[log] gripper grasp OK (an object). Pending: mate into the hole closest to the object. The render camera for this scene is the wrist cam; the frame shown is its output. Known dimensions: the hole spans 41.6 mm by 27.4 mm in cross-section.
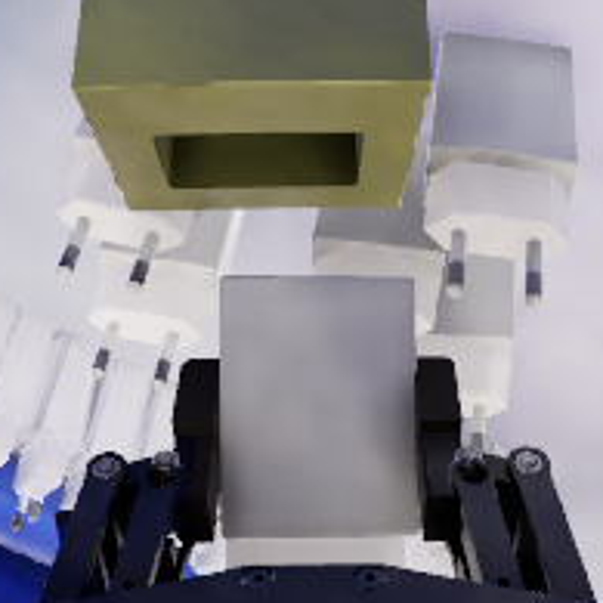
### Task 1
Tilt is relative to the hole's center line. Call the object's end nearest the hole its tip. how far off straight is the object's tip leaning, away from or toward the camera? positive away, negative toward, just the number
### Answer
-7°
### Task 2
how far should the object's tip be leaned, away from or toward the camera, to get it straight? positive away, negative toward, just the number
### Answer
+7°
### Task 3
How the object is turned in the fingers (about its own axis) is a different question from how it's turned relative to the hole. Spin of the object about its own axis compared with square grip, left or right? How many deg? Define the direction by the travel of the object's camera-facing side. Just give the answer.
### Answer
8° right
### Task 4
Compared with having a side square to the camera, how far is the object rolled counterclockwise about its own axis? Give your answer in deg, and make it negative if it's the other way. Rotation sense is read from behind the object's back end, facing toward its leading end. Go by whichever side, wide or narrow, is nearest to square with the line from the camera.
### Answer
-6
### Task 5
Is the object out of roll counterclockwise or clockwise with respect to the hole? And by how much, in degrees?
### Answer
5° clockwise
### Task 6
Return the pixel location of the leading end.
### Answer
(313, 284)
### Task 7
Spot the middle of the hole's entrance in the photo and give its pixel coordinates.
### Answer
(260, 161)
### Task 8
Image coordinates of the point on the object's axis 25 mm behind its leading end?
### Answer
(314, 411)
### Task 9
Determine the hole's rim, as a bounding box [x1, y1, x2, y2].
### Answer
[150, 131, 364, 189]
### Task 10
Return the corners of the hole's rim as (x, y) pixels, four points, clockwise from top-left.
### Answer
(150, 135), (364, 131), (357, 186), (169, 189)
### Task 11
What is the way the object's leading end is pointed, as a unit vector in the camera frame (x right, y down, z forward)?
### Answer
[-0.01, -0.99, 0.11]
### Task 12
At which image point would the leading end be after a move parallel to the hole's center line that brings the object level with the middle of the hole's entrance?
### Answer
(311, 160)
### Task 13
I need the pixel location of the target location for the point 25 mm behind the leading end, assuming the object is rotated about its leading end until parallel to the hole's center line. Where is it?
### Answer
(315, 410)
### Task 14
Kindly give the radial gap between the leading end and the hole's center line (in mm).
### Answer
10.6
